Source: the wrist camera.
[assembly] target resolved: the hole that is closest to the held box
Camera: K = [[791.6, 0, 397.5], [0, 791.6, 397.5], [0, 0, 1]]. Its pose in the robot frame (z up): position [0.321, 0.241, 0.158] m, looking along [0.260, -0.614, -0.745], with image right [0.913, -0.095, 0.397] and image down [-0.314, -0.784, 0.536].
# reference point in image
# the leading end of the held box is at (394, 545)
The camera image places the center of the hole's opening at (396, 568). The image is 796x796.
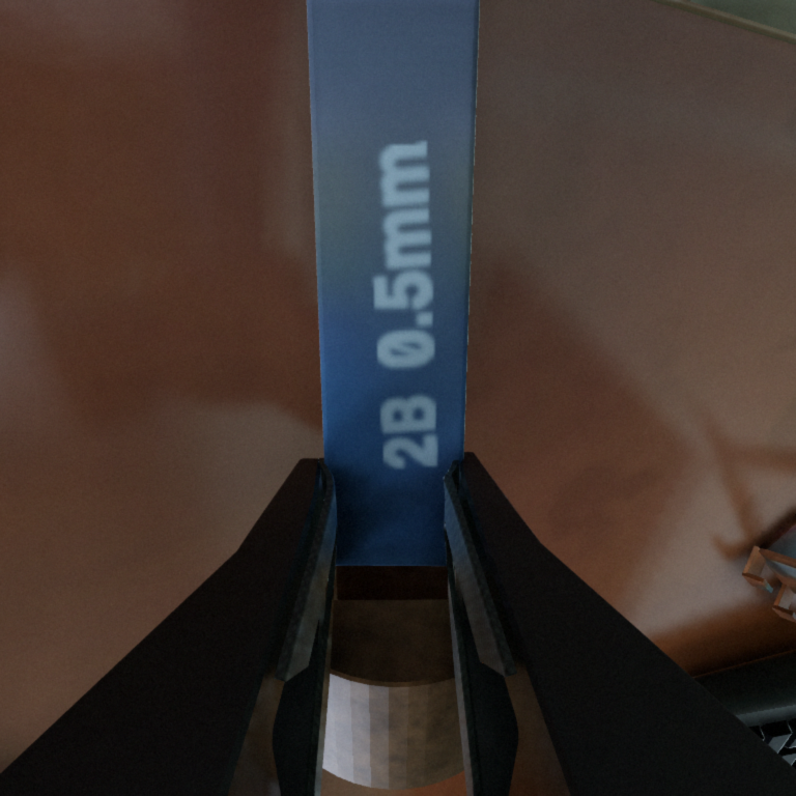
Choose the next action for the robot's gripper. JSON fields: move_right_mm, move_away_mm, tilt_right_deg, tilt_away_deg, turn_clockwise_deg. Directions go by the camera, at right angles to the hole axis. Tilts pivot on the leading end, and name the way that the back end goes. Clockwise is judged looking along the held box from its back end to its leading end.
{"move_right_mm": 0.4, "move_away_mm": 0.2, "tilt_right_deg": 1, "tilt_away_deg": -14, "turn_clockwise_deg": -1}

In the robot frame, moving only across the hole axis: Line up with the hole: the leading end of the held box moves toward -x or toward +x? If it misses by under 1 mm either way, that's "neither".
neither

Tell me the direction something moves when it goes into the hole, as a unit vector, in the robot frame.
[-0.11, -0.99, 0.00]

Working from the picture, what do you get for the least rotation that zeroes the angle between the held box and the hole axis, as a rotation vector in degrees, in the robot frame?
[13, -1, 5]

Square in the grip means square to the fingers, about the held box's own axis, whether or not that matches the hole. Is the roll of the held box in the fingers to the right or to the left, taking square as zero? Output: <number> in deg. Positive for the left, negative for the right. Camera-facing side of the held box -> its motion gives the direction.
1

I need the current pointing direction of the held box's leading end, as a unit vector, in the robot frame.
[-0.19, -0.96, 0.22]

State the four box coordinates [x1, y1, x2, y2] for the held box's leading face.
[327, 525, 460, 568]

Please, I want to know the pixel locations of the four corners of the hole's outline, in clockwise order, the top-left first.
(334, 540), (457, 539), (463, 599), (330, 600)

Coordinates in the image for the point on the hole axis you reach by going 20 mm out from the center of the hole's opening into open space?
(397, 488)

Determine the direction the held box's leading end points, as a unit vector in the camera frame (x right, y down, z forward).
[0.00, 0.93, 0.37]

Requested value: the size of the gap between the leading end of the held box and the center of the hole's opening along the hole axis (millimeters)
6.2 mm

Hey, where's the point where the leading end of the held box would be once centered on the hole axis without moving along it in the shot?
(396, 545)

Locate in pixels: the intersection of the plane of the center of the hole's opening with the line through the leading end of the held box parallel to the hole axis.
(394, 569)
